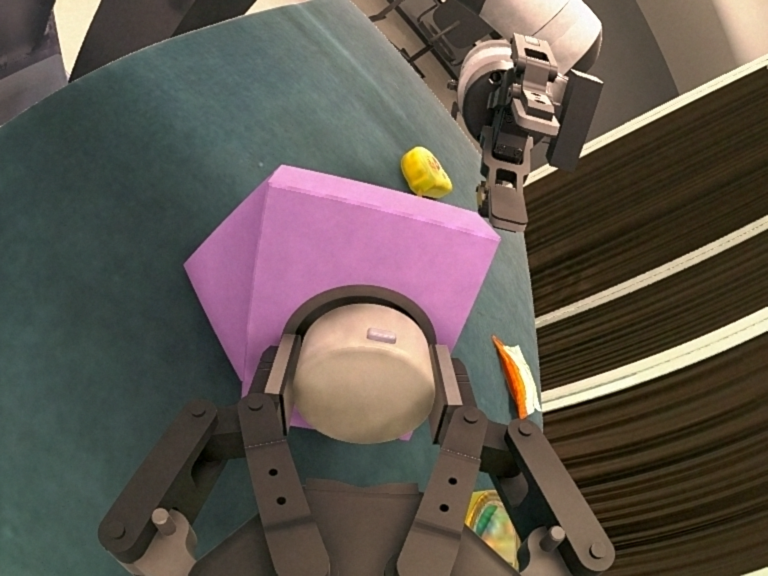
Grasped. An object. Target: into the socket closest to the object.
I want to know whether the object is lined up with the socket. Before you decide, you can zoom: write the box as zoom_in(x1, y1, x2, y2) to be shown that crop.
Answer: zoom_in(200, 220, 470, 490)
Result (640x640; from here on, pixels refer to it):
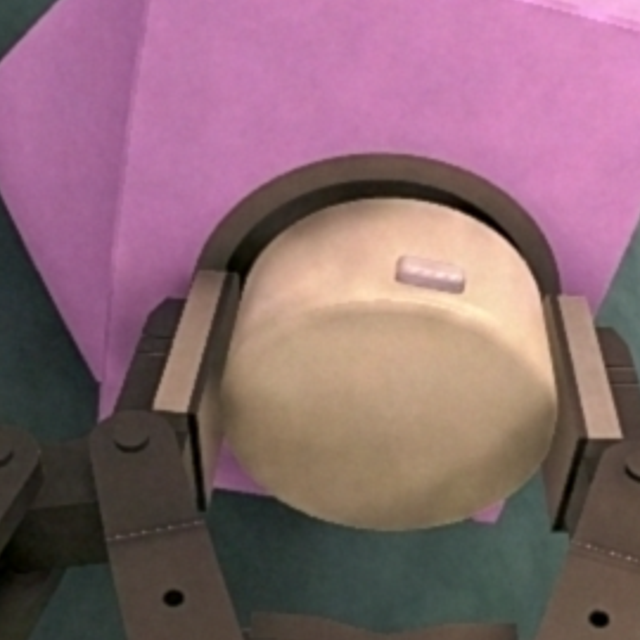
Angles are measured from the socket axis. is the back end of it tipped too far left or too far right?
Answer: left
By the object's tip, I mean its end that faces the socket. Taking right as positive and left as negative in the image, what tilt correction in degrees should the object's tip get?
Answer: -4°
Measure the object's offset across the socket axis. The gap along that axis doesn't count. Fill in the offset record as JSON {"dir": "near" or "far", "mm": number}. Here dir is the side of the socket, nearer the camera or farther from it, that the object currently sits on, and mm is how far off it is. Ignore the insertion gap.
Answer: {"dir": "near", "mm": 0.8}
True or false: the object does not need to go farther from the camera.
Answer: False
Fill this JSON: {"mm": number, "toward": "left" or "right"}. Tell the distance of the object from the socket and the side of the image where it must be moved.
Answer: {"mm": 2.6, "toward": "left"}
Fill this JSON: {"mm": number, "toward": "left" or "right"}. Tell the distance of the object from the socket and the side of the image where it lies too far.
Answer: {"mm": 2.6, "toward": "right"}
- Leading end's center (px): (391,324)
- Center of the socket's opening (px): (376,317)
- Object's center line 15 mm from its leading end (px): (389,381)
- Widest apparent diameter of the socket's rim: 317 px
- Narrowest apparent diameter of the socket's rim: 249 px
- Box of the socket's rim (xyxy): [217, 179, 534, 429]
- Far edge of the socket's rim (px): (385,429)
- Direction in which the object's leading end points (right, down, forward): [-0.02, -0.50, 0.87]
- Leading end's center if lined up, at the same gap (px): (377,329)
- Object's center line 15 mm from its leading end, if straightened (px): (395,380)
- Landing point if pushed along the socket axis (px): (390,313)
